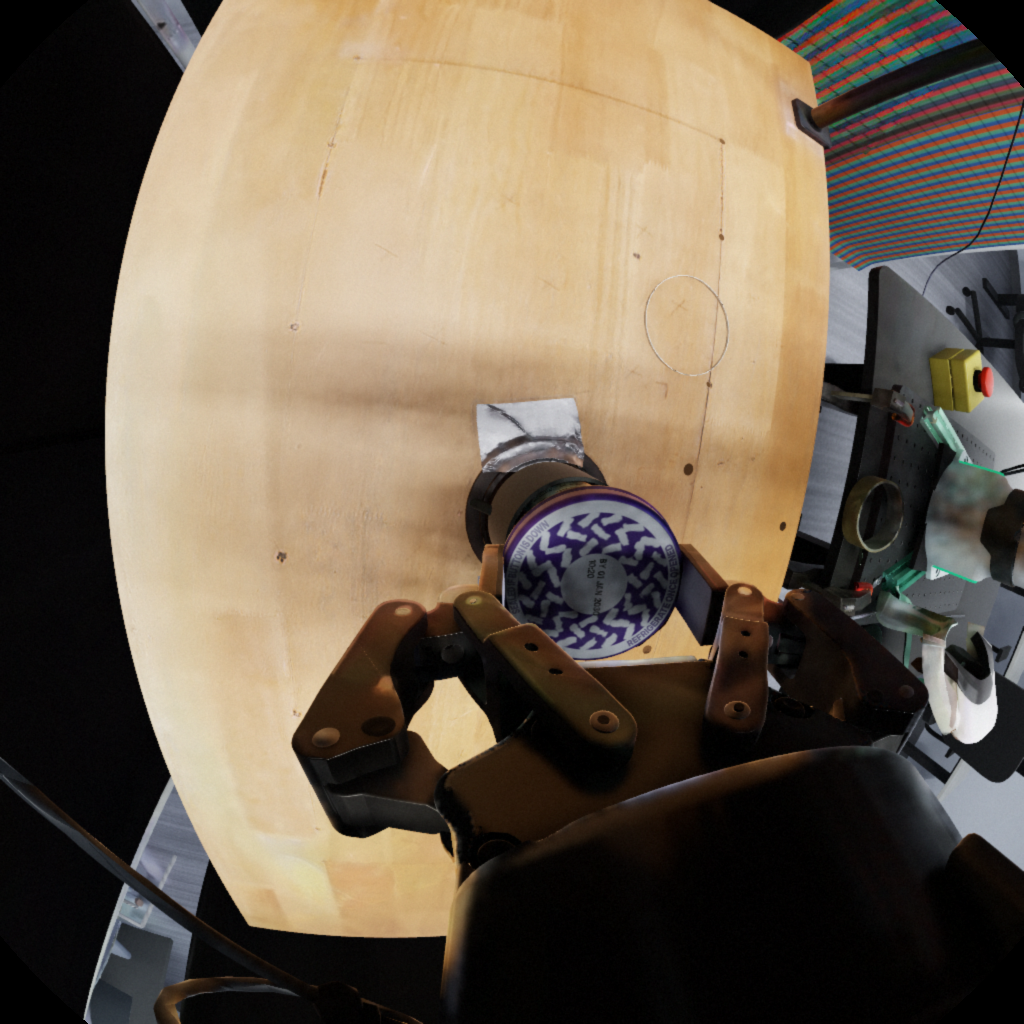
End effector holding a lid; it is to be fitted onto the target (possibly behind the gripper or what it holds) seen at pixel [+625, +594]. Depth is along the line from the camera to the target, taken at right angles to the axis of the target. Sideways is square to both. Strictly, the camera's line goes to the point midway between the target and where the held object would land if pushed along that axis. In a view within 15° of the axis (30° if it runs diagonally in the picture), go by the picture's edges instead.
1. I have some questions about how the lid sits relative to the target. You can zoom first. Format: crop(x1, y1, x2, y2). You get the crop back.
crop(370, 370, 820, 820)
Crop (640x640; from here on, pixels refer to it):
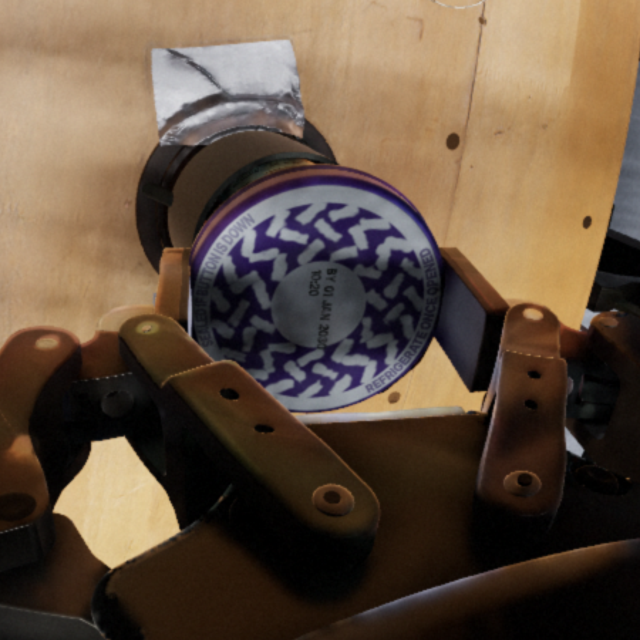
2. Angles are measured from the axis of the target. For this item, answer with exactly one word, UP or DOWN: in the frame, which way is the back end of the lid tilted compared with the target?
DOWN
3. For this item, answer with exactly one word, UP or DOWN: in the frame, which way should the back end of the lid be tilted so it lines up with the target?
UP
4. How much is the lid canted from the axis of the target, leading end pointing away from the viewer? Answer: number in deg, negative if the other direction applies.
7
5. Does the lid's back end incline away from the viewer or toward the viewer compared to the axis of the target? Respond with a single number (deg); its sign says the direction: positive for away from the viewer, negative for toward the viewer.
-7
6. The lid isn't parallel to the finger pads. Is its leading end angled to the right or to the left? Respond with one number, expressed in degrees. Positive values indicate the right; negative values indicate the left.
1
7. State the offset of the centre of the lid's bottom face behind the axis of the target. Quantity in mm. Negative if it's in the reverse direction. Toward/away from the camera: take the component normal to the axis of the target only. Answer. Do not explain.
-33.5
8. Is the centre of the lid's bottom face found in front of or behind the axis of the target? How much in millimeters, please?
33.5 mm in front
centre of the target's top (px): [363, 319]
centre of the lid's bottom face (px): [313, 290]
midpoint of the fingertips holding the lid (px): [308, 270]
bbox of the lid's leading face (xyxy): [183, 163, 437, 397]
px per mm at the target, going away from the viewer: 2.5
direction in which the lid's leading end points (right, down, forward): [0.01, -0.31, 0.95]
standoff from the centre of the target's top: 20.5 mm
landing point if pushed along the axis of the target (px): [286, 263]
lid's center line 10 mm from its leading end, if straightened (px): [329, 305]
